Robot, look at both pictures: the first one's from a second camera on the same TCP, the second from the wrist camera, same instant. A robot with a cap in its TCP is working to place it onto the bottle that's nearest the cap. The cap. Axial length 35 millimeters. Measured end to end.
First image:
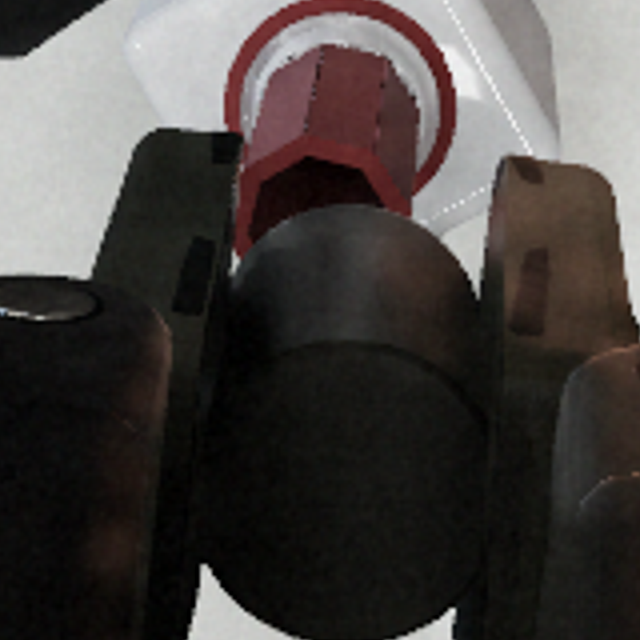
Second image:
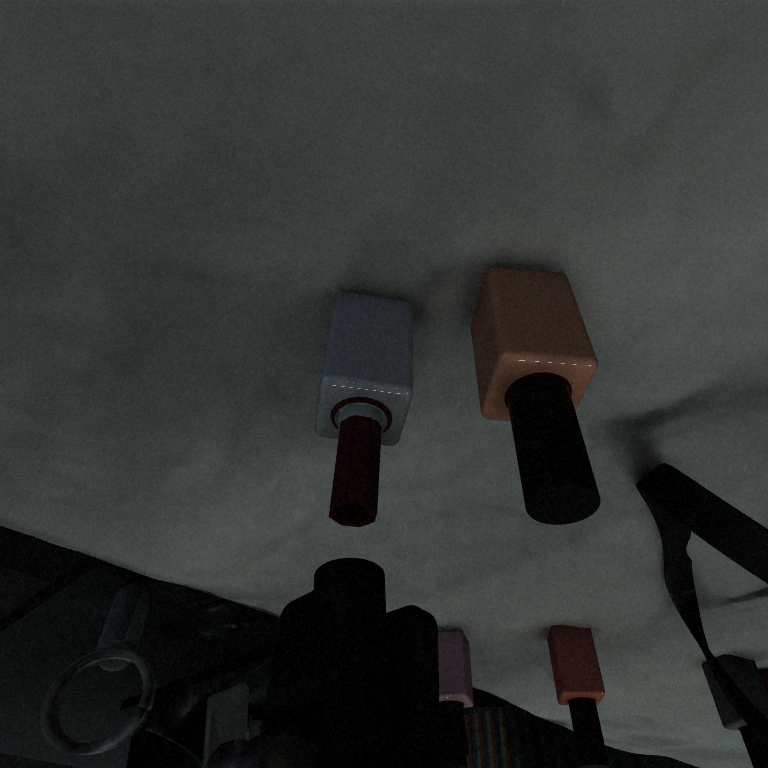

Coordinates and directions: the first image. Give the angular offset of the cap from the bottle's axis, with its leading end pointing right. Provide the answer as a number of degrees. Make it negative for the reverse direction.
-1
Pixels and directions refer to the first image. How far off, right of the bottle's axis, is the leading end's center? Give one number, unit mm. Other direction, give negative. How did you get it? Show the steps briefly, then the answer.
Leading end at [350, 333], bottle at [319, 224]
Gap along the axis ≈ 14.1 mm
Pushed straight on, it lands at [358, 268]
Its miss has a component of 45.2 px right
Scale that way ≈ 14.69 px/mm
Offset = 45.2 / 14.69 = 3.1 mm
Answer: +3.1
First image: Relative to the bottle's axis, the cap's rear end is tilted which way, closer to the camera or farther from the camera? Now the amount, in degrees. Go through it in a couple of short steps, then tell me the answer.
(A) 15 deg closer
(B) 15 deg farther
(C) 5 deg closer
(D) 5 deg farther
If it were straight, the cap would be seen about 19° from end-on
It's seen about 14° from end-on
Its rear end leans 19 - 14 = 5° closer to the camera, so its leading end points farther from the camera
Answer: C
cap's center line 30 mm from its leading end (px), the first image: [346, 471]
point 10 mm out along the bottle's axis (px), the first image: [311, 268]
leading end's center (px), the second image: [349, 574]
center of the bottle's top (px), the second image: [353, 514]
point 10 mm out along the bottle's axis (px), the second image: [349, 551]
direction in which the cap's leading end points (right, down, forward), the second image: [-0.04, -0.69, 0.73]
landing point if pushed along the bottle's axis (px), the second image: [354, 522]
